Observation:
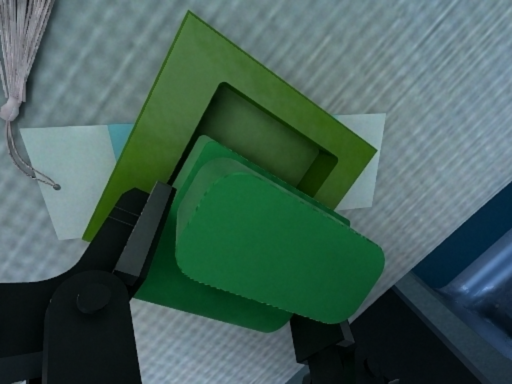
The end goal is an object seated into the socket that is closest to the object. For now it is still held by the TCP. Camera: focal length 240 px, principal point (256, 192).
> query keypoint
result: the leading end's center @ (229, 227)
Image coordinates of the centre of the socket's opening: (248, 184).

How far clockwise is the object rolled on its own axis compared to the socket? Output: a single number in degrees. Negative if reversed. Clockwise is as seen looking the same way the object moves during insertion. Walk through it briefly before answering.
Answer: Across its leading end, its midline runs from (196, 282) to (263, 169)
Matched to the socket, that would run from (197, 282) to (262, 168)
So it's rolled about 1° clockwise
Final answer: +1

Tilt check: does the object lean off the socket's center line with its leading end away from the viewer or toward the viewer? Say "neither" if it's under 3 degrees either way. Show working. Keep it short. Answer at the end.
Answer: Leading end at (229, 227)
50 mm back along its center line: (261, 299)
If it were straight, that would be at (240, 312)
The difference has a component of 5.3 px toward the viewer
At about 2.66 px/mm, that's 5.3 / 2.66 = 2.0 mm
Its tail end leans asin(2.0 / 50) = 2° that way, so its leading end points away from the viewer
Final answer: neither

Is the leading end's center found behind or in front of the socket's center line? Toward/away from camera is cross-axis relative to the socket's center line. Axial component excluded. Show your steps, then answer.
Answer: Leading end at (229, 227), socket at (248, 184)
Gap along the axis ≈ 6.1 mm
Pushed straight in, it lands at (228, 221)
Its miss has a component of 31.2 px away from the viewer
Scale that way ≈ 1.88 px/mm
Offset = 31.2 / 1.88 = 16.6 mm
Final answer: behind
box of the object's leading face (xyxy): [130, 132, 313, 299]
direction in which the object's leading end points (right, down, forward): [-0.29, -0.27, 0.92]
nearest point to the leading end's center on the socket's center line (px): (250, 188)
